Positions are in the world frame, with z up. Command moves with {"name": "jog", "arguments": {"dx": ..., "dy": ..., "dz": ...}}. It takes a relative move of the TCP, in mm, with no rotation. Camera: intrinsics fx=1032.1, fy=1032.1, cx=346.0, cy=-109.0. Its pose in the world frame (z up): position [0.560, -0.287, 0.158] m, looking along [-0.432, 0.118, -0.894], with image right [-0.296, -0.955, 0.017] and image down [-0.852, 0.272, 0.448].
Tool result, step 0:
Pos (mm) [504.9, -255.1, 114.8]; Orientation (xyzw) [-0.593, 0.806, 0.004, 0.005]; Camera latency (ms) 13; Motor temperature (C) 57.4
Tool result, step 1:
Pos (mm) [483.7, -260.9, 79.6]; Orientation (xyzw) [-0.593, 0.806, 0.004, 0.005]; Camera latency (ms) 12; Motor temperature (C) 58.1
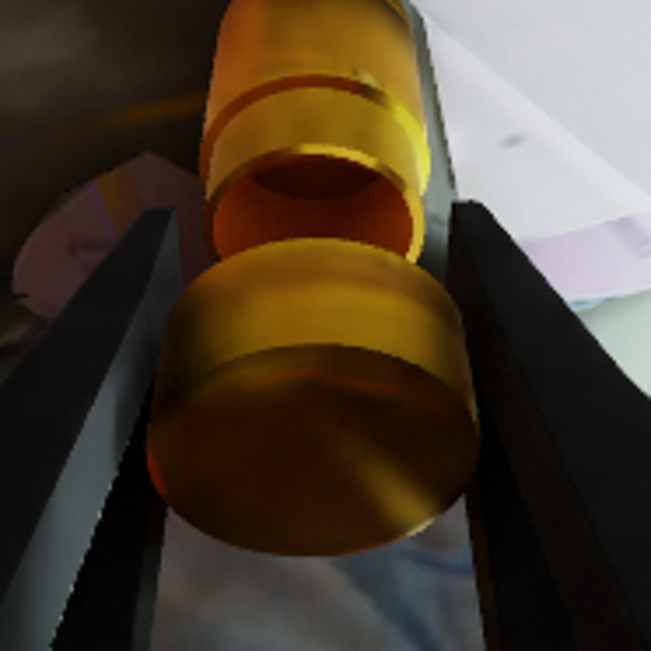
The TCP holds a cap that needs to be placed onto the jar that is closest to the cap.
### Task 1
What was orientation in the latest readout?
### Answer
[-0.593, 0.806, 0.004, 0.005]

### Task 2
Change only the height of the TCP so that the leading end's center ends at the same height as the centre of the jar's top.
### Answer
{"name": "jog", "arguments": {"dx": 0.0, "dy": 0.0, "dz": -17.4}}

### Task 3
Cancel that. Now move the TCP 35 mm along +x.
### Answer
{"name": "jog", "arguments": {"dx": 35.0, "dy": 0.0, "dz": 0.0}}
